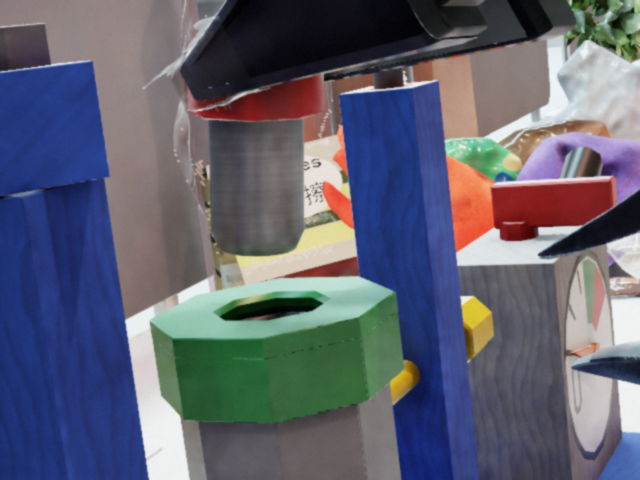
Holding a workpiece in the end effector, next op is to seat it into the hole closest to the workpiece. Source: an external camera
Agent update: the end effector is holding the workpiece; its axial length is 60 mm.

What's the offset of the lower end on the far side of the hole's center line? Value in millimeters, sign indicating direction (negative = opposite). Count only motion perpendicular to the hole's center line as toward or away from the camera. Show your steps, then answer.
Lower end at [257, 247], hole at [271, 306]
Gap along the axis ≈ 16.1 mm
Pushed straight in, it lands at [265, 306]
Its miss has a component of 1.0 px to the far side
Scale that way ≈ 0.8 px/mm
Offset = 1.0 / 0.8 = 1.2 mm
=> 1.2
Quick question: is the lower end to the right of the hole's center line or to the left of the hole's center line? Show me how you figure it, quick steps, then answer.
Lower end at [257, 247], hole at [271, 306]
Gap along the axis ≈ 16.1 mm
Pushed straight in, it lands at [265, 306]
Its miss has a component of 5.7 px left
Scale that way ≈ 3.71 px/mm
Offset = 5.7 / 3.71 = 1.5 mm
=> left
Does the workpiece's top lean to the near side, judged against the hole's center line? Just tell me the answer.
yes
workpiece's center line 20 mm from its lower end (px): [256, 174]
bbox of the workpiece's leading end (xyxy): [216, 239, 298, 257]
